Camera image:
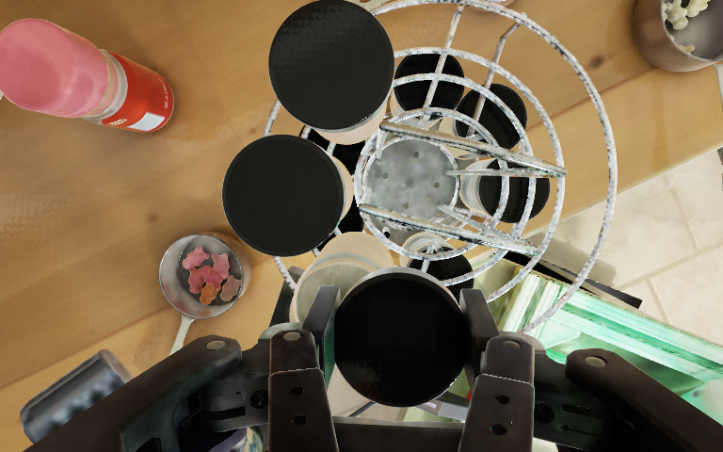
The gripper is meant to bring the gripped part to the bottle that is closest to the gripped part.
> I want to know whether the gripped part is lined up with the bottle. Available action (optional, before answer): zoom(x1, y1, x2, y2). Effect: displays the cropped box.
zoom(240, 132, 560, 452)
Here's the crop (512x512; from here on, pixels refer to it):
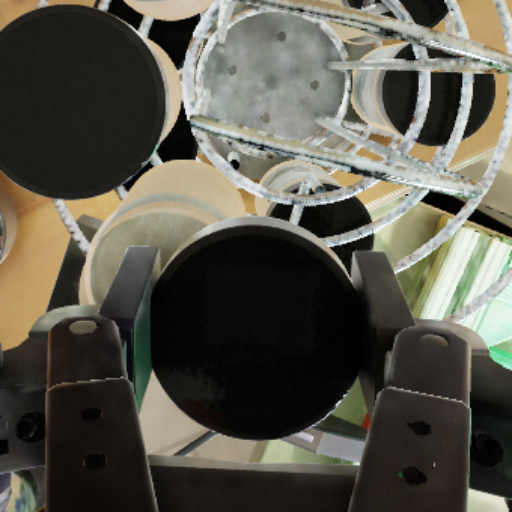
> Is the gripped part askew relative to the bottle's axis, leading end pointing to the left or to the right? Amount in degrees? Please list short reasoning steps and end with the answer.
Leading end at [254, 317]
10 mm back along its center line: [253, 331]
If it were straight, that would be at [257, 333]
The difference has a component of 3.2 px to the left
At about 4.87 px/mm, that's 3.2 / 4.87 = 0.7 mm
Its tail end leans asin(0.7 / 10) = 4° that way, so its leading end points to the right
Final answer: right, 4°
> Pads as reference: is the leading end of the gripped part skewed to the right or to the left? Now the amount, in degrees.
right, 1°
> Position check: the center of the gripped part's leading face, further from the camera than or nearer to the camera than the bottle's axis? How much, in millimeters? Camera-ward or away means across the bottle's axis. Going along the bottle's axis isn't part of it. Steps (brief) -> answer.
Leading end at [254, 317], bottle at [168, 280]
Gap along the axis ≈ 23.3 mm
Pushed straight on, it lands at [250, 286]
Its miss has a component of 1.6 px further from the camera
Scale that way ≈ 3.87 px/mm
Offset = 1.6 / 3.87 = 0.4 mm
Final answer: further, 0.4 mm
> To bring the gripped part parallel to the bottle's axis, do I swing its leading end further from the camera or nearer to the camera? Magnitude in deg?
nearer, 2°
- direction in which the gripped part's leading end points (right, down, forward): [0.10, -0.07, 0.99]
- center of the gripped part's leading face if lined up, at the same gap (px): [160, 310]
